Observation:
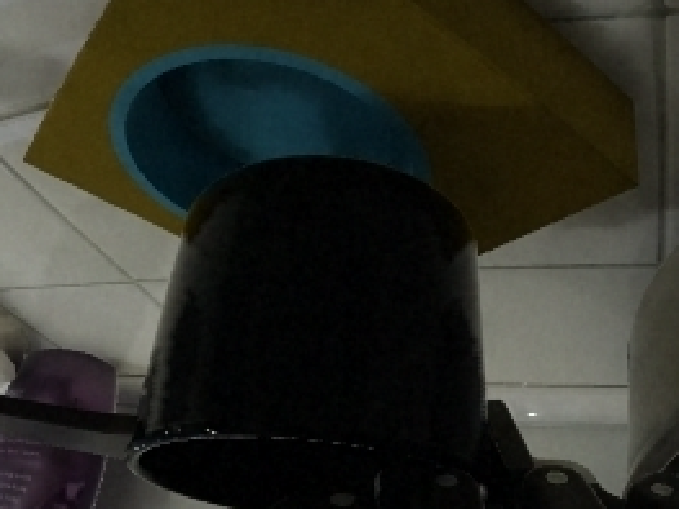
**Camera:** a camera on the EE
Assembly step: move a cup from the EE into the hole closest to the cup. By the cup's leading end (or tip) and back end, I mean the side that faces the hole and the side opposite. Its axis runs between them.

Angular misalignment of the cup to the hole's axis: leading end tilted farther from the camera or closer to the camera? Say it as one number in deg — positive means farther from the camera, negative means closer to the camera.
1

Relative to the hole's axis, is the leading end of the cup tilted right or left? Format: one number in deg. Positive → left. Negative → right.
5

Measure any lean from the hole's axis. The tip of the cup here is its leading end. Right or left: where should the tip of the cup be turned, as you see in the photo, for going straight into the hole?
right

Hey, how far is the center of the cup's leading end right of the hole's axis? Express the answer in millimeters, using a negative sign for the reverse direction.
20.3

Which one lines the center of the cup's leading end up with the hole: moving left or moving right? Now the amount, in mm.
20.3 mm left
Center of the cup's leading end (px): (331, 238)
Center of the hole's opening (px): (265, 165)
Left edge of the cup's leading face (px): (191, 216)
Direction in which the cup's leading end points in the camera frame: [0.06, -0.91, 0.41]
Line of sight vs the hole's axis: 54 degrees
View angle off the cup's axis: 58 degrees
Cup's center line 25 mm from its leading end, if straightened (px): (311, 330)
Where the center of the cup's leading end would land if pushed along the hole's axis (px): (343, 184)
